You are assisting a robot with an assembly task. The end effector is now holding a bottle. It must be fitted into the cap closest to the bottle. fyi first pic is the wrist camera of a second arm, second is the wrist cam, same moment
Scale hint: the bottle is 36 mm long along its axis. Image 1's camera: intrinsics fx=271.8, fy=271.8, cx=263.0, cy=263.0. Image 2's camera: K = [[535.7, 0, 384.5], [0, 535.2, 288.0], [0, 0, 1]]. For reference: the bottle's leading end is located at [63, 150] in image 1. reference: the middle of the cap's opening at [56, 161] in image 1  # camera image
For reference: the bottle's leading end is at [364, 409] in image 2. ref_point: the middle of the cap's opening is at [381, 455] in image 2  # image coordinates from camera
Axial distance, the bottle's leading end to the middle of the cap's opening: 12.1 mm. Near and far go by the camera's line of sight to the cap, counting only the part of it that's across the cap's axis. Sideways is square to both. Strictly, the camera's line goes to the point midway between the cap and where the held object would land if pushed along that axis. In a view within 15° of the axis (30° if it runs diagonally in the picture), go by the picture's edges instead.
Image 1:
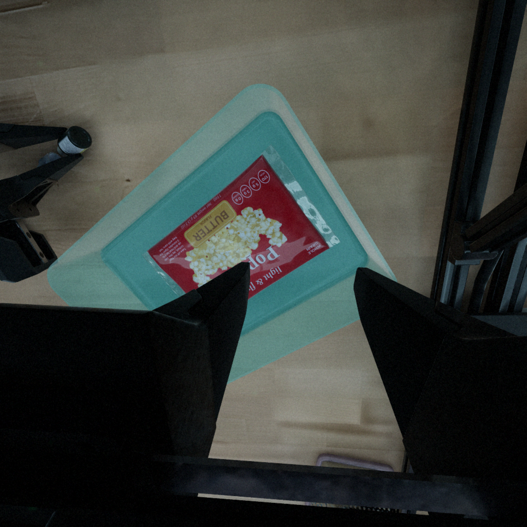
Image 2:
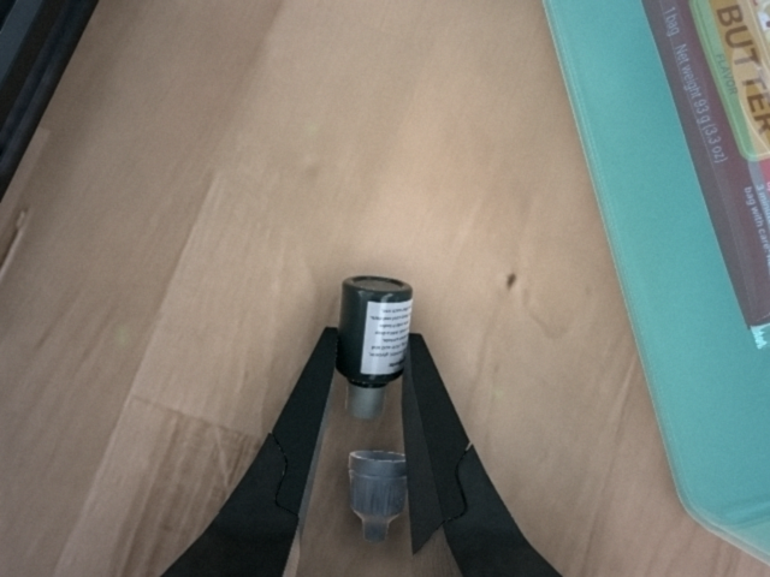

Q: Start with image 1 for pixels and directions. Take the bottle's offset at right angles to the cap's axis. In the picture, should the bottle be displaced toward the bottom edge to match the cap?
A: Yes

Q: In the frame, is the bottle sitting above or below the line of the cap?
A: Above

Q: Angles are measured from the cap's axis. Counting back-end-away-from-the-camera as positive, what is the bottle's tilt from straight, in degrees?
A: -21.6 degrees
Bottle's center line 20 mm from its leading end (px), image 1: [72, 143]
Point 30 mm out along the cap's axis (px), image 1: [81, 150]
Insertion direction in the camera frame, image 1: [-0.94, 0.26, 0.22]
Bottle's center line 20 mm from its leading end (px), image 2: [371, 340]
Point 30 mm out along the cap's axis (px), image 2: [389, 345]
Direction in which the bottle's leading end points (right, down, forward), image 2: [-0.10, 0.96, 0.24]
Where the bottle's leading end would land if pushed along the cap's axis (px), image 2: [361, 454]
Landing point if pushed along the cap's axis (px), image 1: [54, 155]

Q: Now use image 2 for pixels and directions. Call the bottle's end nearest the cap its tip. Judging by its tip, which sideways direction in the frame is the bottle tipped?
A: Left
